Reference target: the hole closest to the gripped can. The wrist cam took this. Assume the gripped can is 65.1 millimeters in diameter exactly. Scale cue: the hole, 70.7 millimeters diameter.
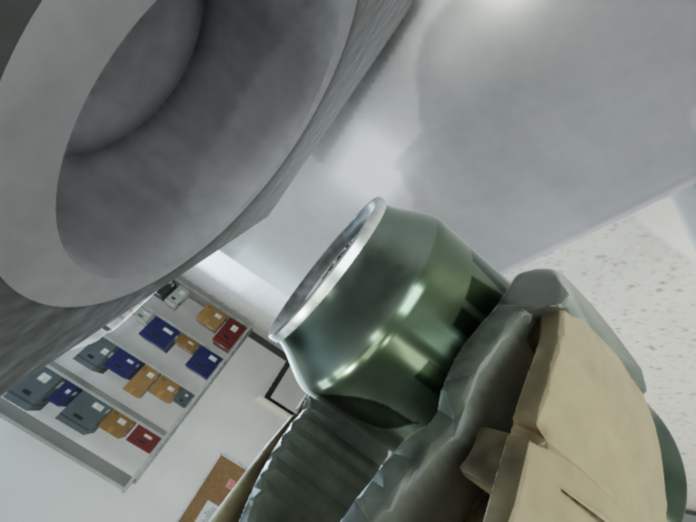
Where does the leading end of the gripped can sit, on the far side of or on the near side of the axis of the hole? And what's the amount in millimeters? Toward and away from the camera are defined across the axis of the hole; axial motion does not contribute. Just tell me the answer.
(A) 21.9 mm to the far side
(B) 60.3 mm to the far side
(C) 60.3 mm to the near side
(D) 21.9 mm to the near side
A
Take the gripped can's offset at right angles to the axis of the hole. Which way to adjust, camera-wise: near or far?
Near.
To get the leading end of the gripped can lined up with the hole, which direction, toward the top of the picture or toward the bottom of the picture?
up
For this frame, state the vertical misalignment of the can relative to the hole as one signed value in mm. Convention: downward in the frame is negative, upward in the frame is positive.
-9.4 mm
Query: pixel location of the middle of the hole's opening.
(236, 147)
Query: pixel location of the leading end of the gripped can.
(322, 263)
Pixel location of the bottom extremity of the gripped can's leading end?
(268, 330)
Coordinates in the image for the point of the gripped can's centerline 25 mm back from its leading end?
(383, 310)
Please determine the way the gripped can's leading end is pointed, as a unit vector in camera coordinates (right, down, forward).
[-0.77, -0.62, -0.15]
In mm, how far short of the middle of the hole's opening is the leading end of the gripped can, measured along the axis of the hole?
32.0 mm
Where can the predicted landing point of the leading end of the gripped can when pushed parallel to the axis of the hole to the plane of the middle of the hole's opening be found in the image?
(236, 195)
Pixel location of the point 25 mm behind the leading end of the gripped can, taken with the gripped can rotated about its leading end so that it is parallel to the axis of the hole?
(383, 310)
